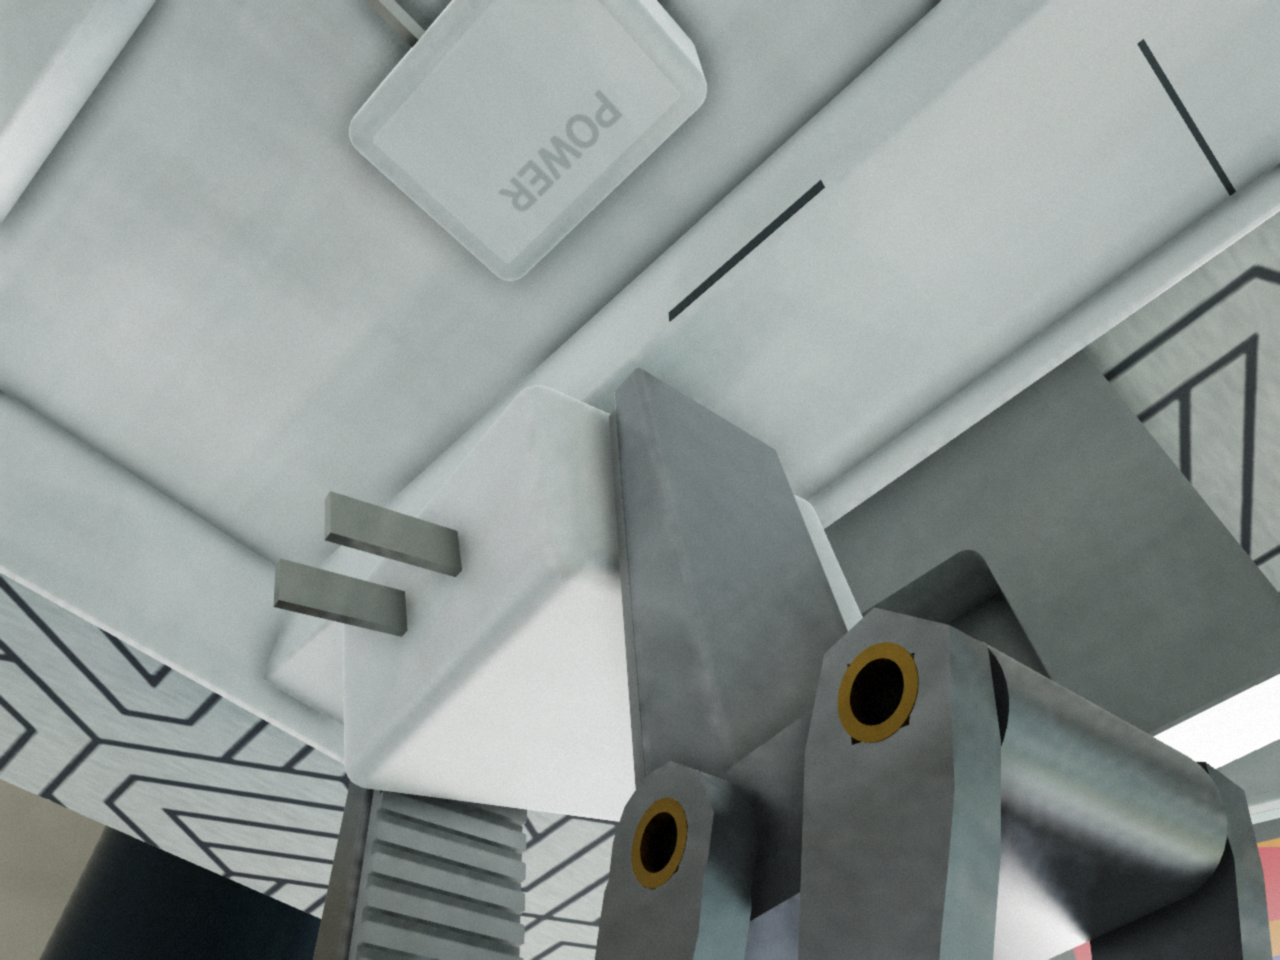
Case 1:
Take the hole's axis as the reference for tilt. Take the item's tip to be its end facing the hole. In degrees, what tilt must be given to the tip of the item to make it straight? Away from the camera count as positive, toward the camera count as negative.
+4°
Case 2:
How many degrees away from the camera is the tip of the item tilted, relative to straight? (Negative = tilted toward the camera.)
-4°
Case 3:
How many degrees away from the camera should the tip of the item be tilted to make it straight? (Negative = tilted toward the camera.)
4°
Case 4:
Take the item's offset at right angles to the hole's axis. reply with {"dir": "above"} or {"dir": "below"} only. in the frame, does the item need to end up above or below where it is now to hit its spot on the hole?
{"dir": "above"}
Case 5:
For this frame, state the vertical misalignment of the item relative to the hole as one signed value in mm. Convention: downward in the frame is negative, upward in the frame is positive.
-6.3 mm
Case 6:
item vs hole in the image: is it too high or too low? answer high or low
low
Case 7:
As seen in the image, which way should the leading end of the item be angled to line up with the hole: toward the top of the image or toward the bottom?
bottom
